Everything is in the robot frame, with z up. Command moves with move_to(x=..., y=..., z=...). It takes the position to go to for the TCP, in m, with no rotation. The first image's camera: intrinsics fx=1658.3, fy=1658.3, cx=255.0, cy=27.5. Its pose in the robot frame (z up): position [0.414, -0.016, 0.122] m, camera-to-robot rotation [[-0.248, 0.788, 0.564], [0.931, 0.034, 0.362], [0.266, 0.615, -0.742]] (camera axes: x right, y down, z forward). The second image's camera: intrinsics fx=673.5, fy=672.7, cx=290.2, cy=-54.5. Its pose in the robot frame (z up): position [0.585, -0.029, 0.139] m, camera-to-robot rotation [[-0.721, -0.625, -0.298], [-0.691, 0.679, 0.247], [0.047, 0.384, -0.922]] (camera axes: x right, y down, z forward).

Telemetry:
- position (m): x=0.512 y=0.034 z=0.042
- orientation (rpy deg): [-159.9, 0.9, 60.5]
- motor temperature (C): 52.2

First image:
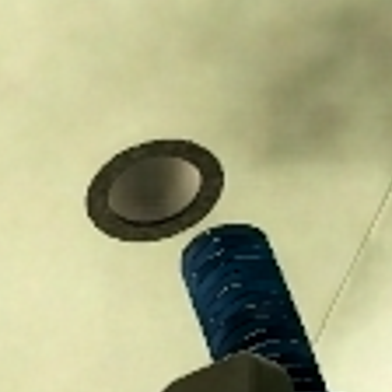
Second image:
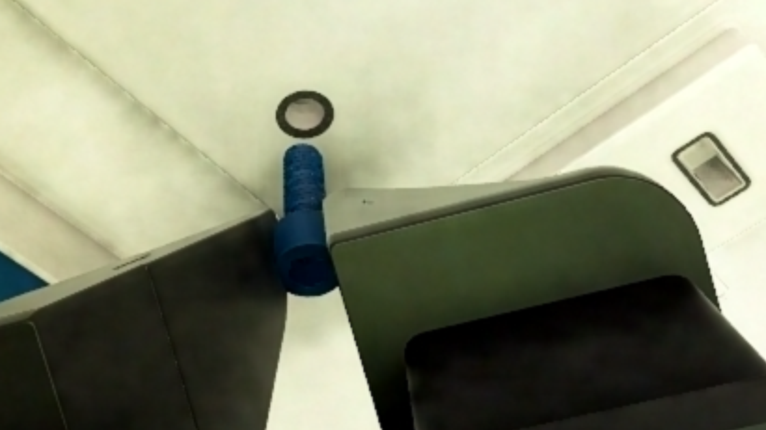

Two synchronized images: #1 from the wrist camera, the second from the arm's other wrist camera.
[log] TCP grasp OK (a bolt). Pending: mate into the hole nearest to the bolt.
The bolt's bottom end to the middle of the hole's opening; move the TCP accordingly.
move_to(x=0.514, y=0.030, z=0.032)
